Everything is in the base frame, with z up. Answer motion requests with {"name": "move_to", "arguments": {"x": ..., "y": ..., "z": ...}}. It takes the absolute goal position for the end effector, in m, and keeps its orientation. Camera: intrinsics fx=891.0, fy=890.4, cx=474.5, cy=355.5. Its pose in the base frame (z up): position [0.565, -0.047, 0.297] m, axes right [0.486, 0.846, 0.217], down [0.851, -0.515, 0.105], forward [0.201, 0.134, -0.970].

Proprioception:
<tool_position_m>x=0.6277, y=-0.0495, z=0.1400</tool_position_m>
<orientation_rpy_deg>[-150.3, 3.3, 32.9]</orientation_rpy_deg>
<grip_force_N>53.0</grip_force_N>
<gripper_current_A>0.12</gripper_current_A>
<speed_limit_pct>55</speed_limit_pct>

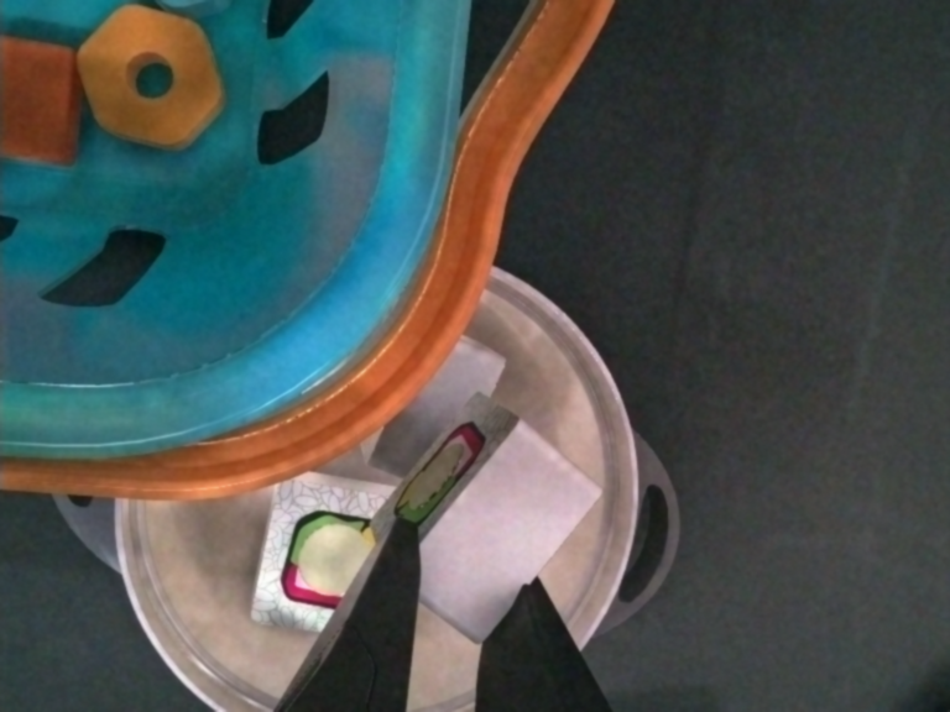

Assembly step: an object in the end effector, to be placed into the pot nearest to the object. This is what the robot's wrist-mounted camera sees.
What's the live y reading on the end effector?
-0.0495
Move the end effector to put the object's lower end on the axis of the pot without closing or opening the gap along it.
{"name": "move_to", "arguments": {"x": 0.6254, "y": -0.0644, "z": 0.1400}}
